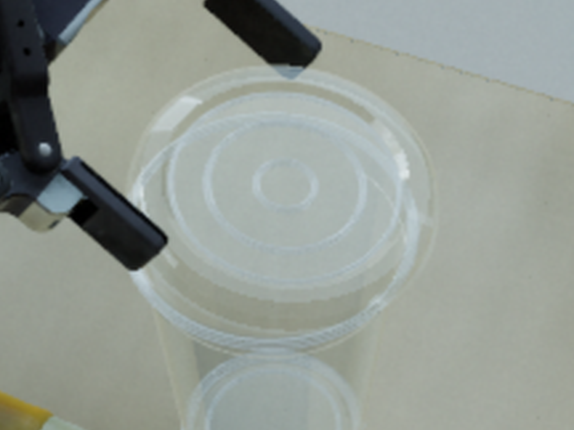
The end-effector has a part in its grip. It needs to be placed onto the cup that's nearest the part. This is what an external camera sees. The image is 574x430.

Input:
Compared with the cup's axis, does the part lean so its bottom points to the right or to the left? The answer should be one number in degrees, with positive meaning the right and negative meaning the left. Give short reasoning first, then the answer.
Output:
Bottom at (283, 200)
10 mm back along its center line: (286, 182)
If it were straight, that would be at (283, 180)
The difference has a component of 3.0 px to the right
At about 3.28 px/mm, that's 3.0 / 3.28 = 0.9 mm
Its top leans asin(0.9 / 10) = 5° that way, so its bottom points to the left
Final answer: -5
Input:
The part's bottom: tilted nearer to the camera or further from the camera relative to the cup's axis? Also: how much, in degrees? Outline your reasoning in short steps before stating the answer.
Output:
If it were straight, the part would be seen about 38° from end-on
It's seen about 35° from end-on
Its top leans 38 - 35 = 3° nearer to the camera, so its bottom points further from the camera
Final answer: further, 3°
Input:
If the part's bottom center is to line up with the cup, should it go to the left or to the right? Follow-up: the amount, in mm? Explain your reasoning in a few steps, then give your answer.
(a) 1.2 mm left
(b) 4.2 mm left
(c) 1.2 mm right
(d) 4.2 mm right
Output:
Bottom at (283, 200), cup at (270, 223)
Gap along the axis ≈ 13.7 mm
Pushed straight on, it lands at (283, 227)
Its miss has a component of 13.3 px to the right
Scale that way ≈ 3.2 px/mm
Offset = 13.3 / 3.2 = 4.2 mm
Final answer: b
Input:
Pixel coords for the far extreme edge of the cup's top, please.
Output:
(269, 109)
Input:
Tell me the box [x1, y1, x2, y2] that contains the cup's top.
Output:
[122, 111, 417, 344]
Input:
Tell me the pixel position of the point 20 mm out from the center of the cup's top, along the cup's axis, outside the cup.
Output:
(269, 183)
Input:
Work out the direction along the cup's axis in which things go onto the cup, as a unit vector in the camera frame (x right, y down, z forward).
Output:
[-0.02, 0.63, 0.77]
